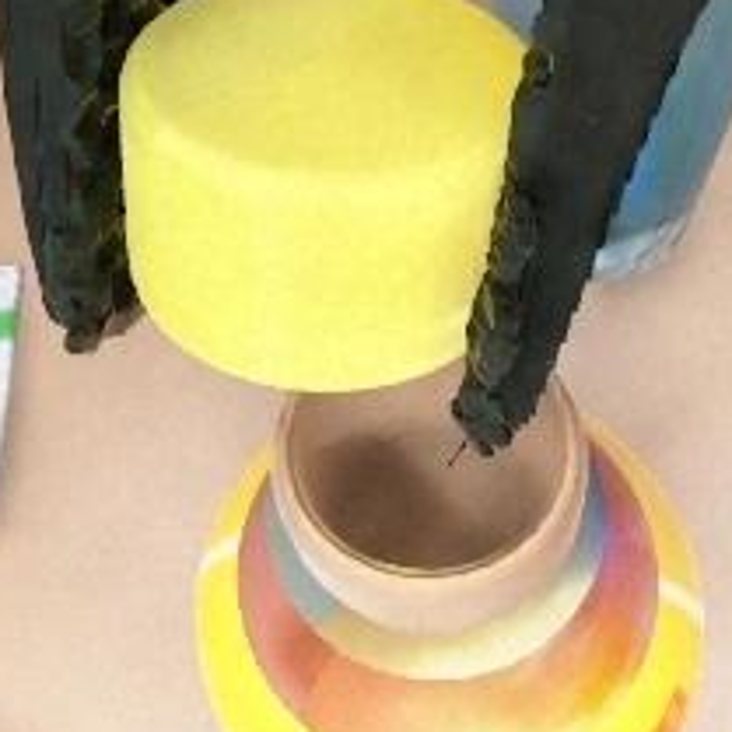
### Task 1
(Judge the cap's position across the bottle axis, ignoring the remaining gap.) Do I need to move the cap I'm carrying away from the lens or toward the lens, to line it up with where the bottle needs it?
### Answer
I need to move it toward the lens.
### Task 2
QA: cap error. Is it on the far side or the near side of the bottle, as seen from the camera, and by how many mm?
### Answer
Far side, 12.2 mm
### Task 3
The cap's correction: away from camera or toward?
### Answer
Toward the camera.
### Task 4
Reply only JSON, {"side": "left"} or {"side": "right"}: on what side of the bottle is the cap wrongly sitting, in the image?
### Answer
{"side": "left"}
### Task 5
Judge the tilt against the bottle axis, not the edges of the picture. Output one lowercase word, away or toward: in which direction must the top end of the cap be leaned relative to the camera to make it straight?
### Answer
toward
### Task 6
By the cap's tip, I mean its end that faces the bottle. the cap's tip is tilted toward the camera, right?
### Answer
yes
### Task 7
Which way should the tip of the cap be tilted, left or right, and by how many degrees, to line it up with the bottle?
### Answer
Right, 9 degrees
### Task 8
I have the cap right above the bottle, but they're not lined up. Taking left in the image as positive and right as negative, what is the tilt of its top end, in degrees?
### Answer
-9°
